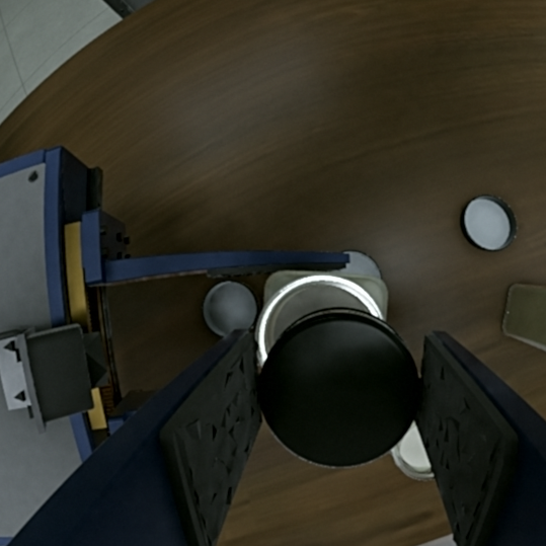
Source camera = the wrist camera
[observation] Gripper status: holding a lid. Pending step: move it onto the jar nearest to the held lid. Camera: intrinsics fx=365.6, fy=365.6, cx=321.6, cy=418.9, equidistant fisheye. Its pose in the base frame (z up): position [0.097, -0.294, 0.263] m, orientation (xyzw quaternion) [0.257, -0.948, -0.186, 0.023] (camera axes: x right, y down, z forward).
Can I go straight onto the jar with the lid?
Not yet. Move the lid 5.5 mm left and 10.4 mm up in the image. Then push it straight on.
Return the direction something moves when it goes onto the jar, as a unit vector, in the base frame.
[0.00, 0.00, -1.00]
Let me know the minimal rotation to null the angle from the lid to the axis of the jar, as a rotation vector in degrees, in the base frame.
[-1, -1, 0]
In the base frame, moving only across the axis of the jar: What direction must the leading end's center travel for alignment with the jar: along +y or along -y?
-y
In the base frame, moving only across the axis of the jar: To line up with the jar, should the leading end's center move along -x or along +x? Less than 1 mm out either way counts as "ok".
+x
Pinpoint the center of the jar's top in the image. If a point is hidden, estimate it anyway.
[320, 343]
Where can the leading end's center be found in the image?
[339, 382]
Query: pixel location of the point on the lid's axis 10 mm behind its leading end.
[339, 393]
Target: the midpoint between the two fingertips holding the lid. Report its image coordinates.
[339, 379]
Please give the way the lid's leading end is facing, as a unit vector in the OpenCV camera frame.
[0.06, -0.35, 0.94]
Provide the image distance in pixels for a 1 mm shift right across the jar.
3.7
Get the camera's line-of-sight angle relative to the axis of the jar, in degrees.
10
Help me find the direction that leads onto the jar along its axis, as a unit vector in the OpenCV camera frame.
[0.05, -0.36, 0.93]
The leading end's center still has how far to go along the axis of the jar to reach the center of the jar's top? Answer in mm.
Can't tell exactly from nearly end-on: probably 0 to 10 mm. A look from the side would help.
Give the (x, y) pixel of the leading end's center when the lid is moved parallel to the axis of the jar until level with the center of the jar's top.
[339, 379]
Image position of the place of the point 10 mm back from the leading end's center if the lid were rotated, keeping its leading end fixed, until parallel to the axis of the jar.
[339, 393]
